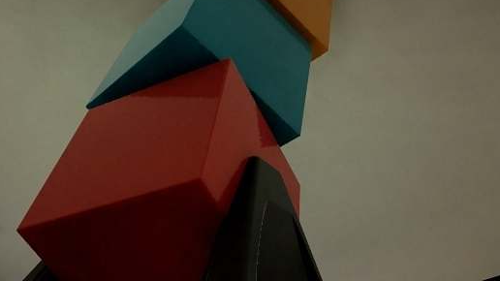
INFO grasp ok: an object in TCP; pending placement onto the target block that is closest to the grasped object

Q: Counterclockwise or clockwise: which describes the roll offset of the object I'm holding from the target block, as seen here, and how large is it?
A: Clockwise, 18°.
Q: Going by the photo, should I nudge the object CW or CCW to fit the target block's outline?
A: Nudge it 18° CCW.
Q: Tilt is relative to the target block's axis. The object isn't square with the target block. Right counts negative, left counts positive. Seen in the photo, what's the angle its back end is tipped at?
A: -2°
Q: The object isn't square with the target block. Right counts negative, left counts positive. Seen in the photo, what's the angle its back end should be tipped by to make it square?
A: 2°
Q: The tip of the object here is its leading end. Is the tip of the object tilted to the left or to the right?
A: The tip is tilted to the left.
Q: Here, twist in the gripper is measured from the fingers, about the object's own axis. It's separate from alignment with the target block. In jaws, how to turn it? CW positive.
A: -2°
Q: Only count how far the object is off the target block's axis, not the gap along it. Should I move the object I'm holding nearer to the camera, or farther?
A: I should move it nearer.
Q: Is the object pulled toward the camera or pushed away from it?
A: pushed
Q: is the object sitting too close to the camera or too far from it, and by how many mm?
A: too far from the camera, 4 mm
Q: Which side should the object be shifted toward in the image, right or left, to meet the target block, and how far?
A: Left, 4 mm
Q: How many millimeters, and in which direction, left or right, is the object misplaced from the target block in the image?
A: 4 mm, right
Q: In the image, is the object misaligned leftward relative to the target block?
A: No
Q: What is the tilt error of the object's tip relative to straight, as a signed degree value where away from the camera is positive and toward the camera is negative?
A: +6°
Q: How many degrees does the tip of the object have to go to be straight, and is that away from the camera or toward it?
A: 6°, toward the camera
